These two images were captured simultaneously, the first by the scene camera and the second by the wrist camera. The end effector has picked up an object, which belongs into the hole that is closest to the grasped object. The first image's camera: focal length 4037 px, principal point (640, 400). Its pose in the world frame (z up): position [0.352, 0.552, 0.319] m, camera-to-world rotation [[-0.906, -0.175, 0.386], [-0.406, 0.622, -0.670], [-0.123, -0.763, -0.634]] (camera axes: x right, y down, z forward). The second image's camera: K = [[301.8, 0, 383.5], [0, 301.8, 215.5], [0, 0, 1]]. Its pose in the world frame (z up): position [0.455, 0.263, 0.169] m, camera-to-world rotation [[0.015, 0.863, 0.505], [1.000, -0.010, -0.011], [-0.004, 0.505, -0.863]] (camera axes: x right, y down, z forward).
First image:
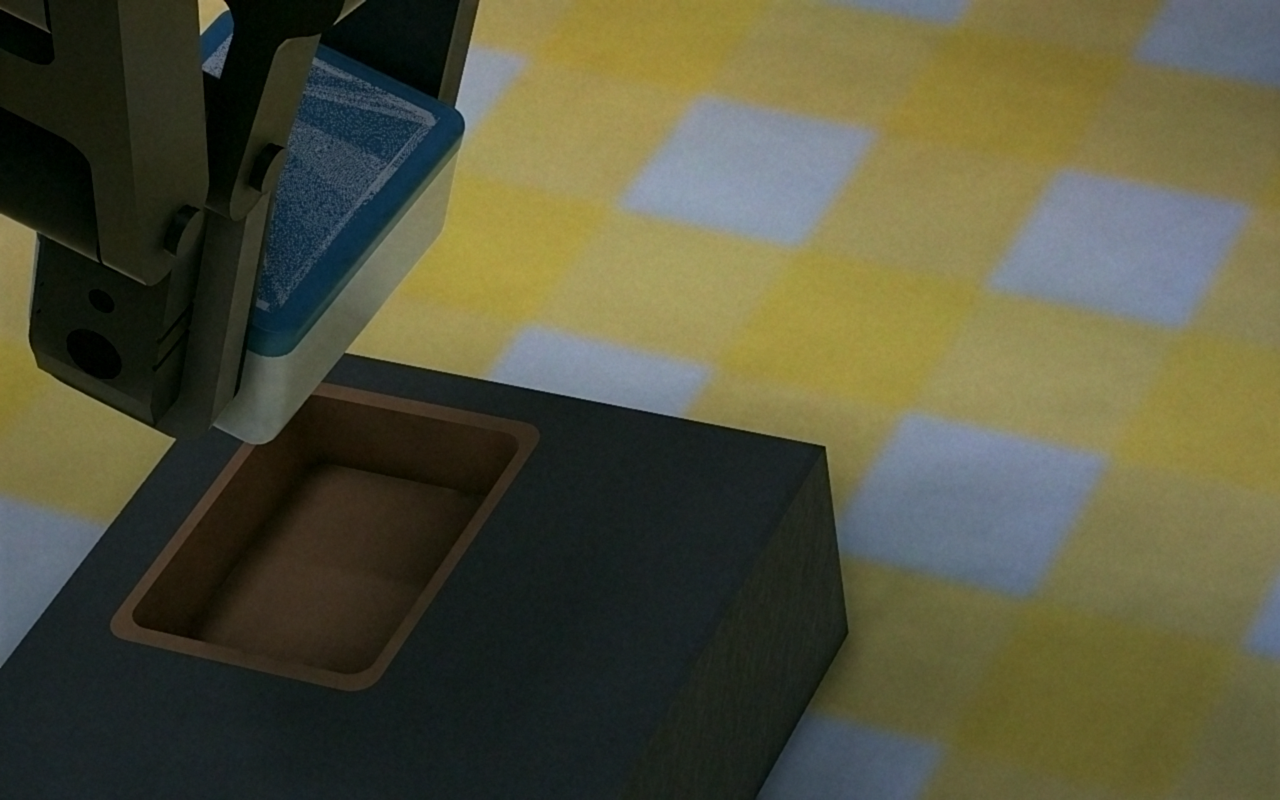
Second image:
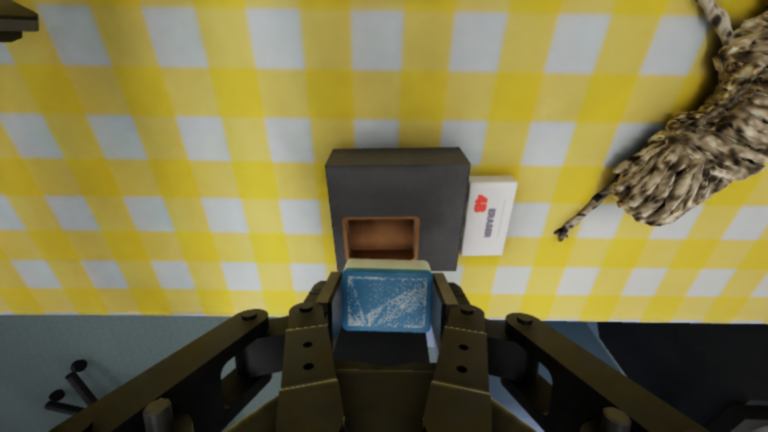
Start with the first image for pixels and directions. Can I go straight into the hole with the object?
Not yet. Tilt the object's rear end 15° to the left and 11° away from the viewer, pivoting on its leading end. Shift the object 3.6 mm to the right and 1.7 mm away from the viewer. Then slide it straight in.
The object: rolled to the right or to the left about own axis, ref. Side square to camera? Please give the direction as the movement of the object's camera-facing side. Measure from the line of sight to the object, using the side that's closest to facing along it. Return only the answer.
left
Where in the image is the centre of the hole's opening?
(328, 528)
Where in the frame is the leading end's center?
(238, 284)
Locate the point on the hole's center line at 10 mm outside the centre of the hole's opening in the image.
(313, 464)
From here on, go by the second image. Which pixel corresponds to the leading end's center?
(387, 285)
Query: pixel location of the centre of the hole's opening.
(381, 240)
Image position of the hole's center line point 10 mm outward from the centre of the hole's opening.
(381, 249)
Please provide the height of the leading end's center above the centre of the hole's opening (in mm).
39.0 mm
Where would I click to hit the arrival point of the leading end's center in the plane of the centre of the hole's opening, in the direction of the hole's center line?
(386, 242)
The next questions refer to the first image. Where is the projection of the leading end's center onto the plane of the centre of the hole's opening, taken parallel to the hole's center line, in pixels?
(300, 544)
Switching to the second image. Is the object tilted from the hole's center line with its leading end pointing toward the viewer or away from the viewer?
away
